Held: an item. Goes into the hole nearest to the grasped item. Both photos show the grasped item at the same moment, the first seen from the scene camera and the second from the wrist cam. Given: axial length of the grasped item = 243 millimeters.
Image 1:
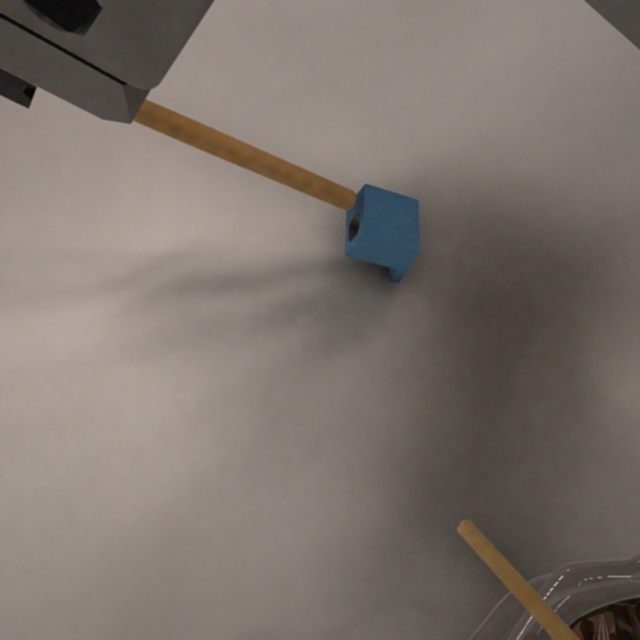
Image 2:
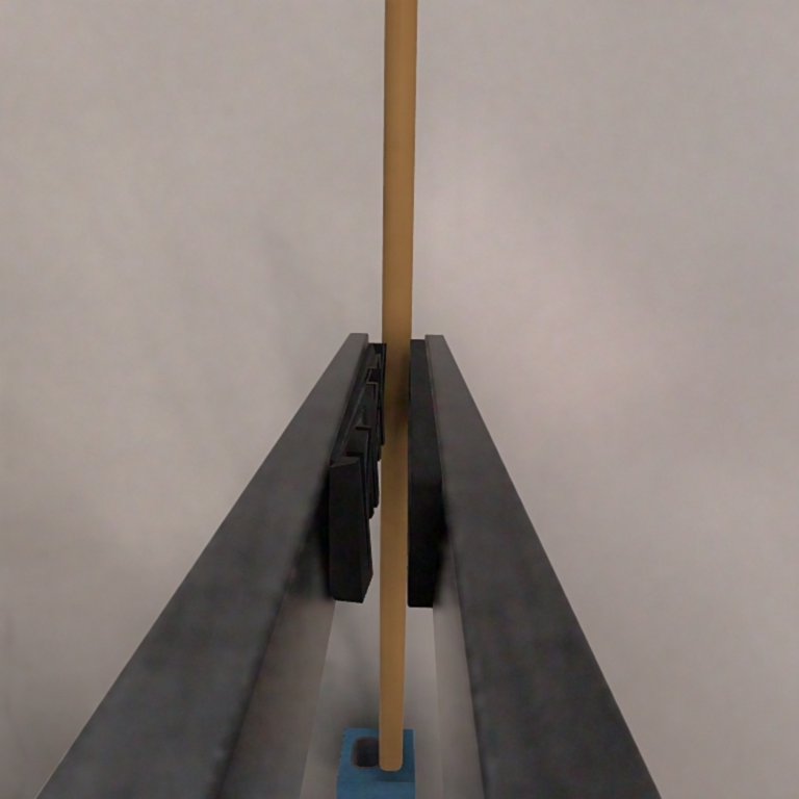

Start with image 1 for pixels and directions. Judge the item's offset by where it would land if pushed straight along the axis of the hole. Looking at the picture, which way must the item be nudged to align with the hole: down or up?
Down

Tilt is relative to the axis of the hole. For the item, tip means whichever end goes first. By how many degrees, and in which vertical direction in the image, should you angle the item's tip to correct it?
6° up

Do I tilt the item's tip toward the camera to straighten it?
Yes.

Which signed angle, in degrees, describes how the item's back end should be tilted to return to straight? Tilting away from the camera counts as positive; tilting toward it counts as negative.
+7°

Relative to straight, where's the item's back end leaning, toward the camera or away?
It's leaning toward the camera.
